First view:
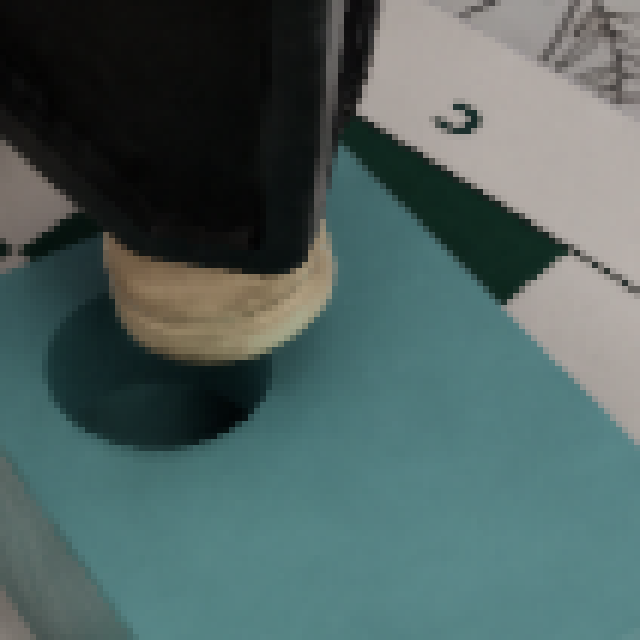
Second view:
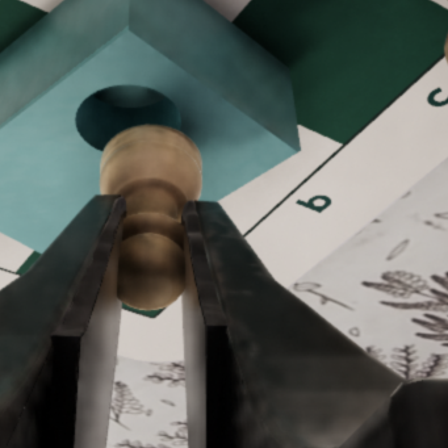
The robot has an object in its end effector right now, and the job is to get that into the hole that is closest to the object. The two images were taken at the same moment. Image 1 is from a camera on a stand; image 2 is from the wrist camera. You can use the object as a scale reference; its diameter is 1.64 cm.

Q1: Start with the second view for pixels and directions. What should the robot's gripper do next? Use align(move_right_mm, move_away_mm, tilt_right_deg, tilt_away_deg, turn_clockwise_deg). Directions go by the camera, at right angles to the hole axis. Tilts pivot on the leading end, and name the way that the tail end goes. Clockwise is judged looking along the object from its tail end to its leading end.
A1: align(-3.9, -4.1, 1, 10, 0)
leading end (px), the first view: (225, 286)
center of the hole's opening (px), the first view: (158, 362)
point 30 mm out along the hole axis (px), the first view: (150, 38)
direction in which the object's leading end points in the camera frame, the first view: [0.16, 0.74, 0.65]
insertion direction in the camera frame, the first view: [-0.01, 0.74, 0.68]
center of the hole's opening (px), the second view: (128, 122)
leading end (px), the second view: (151, 163)
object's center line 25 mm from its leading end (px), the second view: (148, 278)
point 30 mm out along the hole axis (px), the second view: (123, 280)
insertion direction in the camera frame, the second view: [-0.01, -0.69, 0.73]
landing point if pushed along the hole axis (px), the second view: (151, 139)
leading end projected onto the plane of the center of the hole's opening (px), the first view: (224, 337)
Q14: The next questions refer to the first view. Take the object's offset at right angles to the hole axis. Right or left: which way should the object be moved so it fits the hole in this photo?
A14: left
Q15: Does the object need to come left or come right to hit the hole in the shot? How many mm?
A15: Left, 5.0 mm
